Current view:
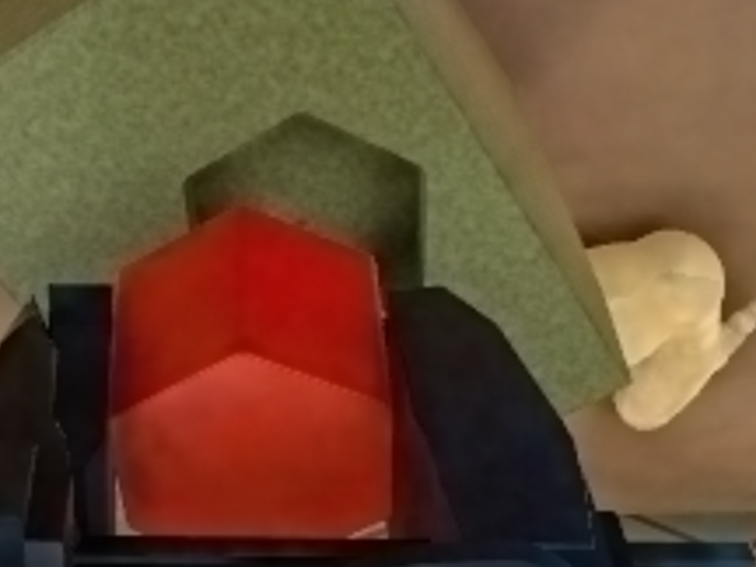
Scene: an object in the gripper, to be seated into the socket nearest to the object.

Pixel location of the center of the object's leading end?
[249, 318]
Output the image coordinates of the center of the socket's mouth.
[306, 234]
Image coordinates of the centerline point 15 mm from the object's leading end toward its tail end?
[251, 401]
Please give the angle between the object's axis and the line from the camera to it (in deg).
39.9
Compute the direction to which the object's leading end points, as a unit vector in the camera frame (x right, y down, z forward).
[0.00, -0.68, 0.74]
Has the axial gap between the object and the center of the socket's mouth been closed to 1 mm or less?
No
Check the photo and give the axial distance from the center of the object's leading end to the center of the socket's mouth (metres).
0.0206
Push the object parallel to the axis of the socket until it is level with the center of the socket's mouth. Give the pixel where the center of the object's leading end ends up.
[252, 236]
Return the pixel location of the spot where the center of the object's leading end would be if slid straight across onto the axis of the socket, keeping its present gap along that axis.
[308, 316]
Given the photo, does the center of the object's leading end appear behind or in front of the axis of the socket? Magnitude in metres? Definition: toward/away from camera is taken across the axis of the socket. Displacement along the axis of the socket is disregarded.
0.0002 m behind
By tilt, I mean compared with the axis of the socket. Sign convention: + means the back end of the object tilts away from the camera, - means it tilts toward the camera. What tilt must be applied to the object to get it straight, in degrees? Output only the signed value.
-7.9
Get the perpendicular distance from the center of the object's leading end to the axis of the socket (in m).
0.0072
